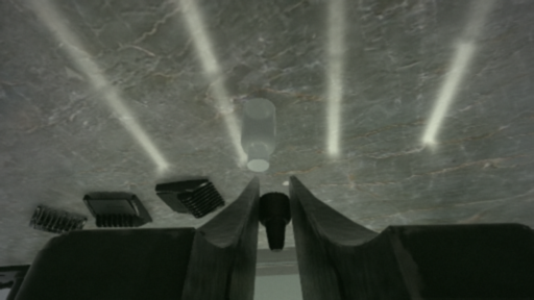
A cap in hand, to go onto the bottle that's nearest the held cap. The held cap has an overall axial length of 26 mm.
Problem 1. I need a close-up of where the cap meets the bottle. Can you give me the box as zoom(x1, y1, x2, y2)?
zoom(200, 120, 360, 280)
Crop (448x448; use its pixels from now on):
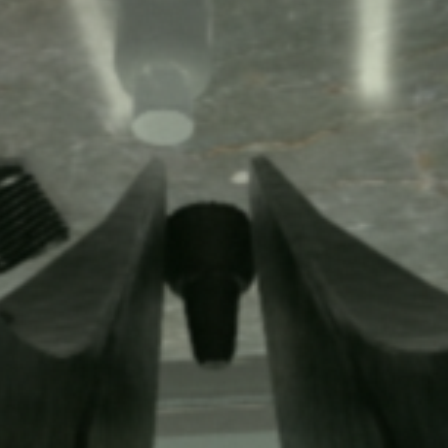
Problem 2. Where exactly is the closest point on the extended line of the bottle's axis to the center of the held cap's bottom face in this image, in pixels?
(161, 215)
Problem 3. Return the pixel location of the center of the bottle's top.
(162, 128)
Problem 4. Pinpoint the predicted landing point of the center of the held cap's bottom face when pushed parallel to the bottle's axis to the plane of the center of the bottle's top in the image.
(205, 136)
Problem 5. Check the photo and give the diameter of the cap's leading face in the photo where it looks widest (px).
86 px
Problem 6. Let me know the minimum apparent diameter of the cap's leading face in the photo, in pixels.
43 px
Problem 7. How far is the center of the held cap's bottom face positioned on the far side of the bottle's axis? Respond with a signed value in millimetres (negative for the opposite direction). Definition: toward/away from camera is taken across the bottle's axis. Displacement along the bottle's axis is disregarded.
2.7
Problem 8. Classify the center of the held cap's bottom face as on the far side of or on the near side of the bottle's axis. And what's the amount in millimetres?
far side, 2.7 mm
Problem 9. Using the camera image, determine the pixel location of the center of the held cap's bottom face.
(207, 223)
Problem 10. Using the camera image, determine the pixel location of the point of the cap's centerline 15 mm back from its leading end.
(211, 303)
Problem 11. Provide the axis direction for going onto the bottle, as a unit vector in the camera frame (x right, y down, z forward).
[0.00, -0.78, 0.62]
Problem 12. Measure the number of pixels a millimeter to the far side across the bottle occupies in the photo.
3.1
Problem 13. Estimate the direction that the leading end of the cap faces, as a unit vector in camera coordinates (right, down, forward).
[-0.03, -0.77, 0.64]
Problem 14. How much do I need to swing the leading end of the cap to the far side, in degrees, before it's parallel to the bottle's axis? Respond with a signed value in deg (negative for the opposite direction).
-1
